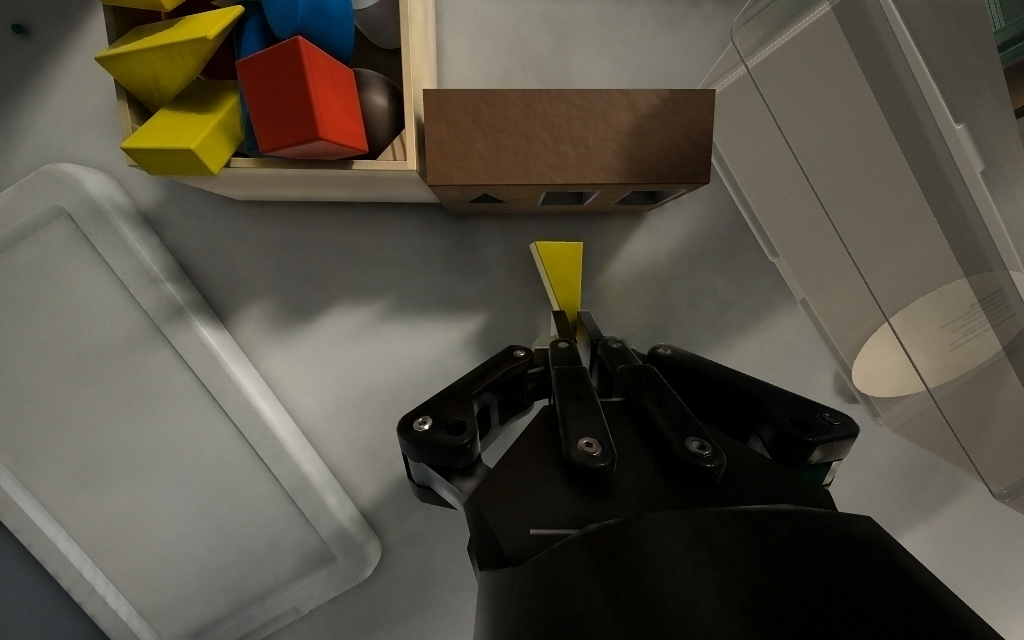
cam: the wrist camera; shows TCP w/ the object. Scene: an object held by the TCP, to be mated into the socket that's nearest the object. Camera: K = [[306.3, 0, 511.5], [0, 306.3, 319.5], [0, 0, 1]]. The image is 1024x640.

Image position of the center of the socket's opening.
(566, 199)

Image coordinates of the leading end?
(554, 243)

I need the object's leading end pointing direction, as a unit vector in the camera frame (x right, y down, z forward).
[0.01, -0.98, -0.18]

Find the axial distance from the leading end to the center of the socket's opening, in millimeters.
24.9 mm

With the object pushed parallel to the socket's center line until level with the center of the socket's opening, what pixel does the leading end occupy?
(554, 197)

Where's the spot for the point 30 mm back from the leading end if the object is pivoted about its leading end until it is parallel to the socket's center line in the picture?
(554, 296)

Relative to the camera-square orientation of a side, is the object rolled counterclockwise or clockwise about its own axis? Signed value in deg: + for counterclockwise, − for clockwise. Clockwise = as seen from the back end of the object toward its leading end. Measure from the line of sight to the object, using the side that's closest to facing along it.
-10

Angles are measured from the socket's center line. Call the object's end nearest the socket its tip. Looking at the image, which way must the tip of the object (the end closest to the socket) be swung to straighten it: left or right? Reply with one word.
left

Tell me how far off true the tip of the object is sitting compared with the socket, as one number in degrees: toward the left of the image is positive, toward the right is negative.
-2°

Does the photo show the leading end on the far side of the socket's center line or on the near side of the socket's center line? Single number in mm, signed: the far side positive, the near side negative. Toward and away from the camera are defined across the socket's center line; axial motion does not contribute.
-5.6

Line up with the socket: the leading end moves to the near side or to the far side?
Far side

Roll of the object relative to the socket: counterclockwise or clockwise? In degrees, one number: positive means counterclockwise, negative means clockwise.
-1

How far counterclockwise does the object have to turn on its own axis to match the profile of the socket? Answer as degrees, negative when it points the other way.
1
